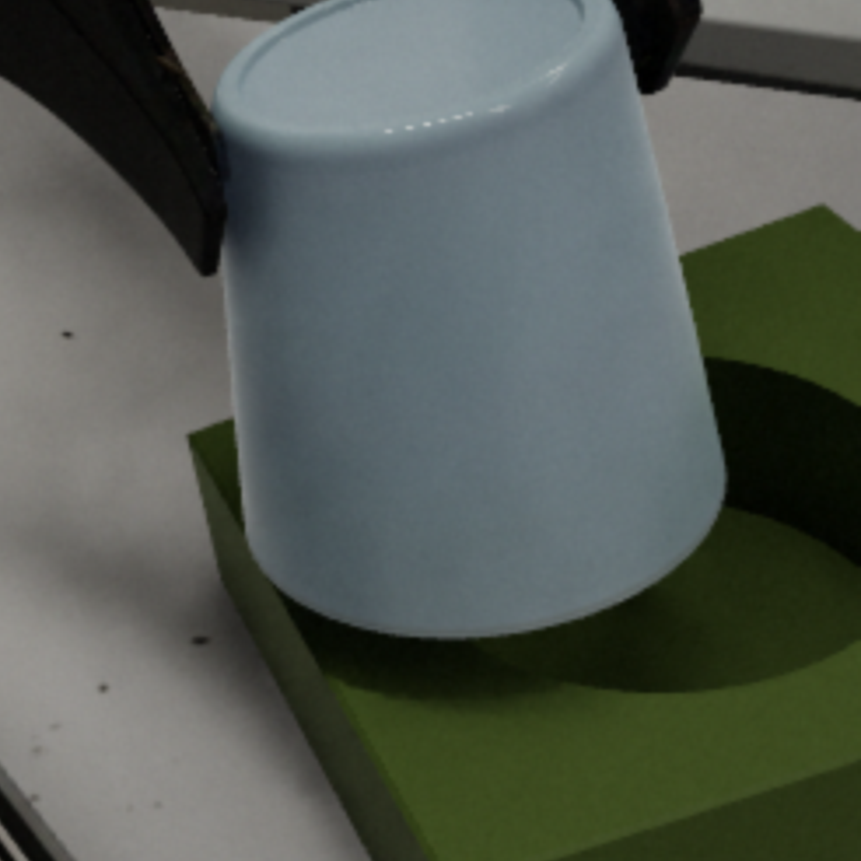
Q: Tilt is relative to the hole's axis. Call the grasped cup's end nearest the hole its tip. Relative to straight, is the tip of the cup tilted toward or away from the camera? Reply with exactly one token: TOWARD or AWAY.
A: TOWARD

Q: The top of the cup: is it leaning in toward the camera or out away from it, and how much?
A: Out away from the camera, 6.5 degrees

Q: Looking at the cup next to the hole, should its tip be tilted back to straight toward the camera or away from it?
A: Its tip should be tilted back away from the camera.

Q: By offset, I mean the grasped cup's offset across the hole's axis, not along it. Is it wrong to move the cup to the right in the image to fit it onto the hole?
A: No

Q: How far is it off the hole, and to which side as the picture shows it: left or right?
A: 26.5 mm to the left

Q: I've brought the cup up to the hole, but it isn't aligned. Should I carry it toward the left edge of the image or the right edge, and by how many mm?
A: The right edge, 26.5 mm

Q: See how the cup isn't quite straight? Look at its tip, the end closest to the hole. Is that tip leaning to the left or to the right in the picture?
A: Right
